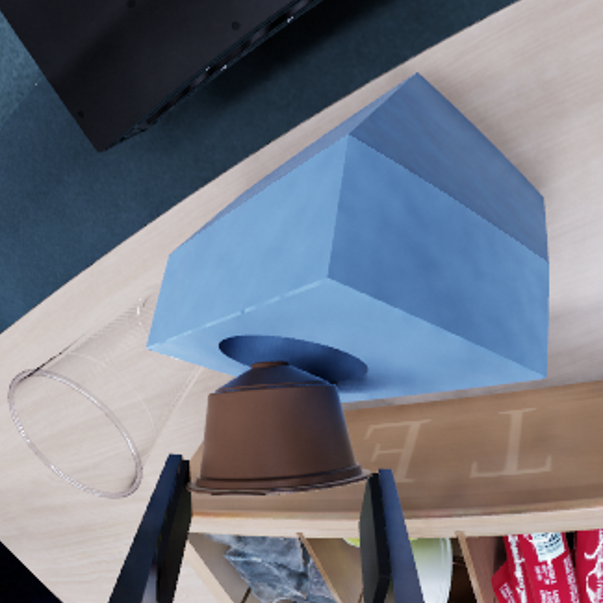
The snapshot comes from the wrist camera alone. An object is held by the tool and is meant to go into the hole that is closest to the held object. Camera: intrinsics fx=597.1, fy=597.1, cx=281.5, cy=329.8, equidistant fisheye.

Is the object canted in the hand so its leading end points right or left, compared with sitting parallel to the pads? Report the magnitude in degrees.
left, 8 degrees
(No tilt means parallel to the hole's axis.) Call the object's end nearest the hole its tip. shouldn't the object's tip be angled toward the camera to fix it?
no
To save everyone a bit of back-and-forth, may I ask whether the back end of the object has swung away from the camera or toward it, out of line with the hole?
Away
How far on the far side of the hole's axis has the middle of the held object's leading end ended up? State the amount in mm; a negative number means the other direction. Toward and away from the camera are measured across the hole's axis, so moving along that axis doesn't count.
1
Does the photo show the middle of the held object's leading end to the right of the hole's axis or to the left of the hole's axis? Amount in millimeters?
left, 6 mm
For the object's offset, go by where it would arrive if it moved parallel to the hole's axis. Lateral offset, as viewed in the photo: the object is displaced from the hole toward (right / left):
Left
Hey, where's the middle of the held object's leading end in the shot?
[270, 362]
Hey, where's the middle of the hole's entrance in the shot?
[292, 360]
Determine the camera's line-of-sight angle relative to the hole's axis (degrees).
76 degrees
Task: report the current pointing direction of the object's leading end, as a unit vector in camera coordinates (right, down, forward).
[-0.08, -0.99, 0.14]
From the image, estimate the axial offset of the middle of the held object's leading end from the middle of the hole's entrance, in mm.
2 mm
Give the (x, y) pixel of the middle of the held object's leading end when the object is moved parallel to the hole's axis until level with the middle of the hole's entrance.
[271, 357]
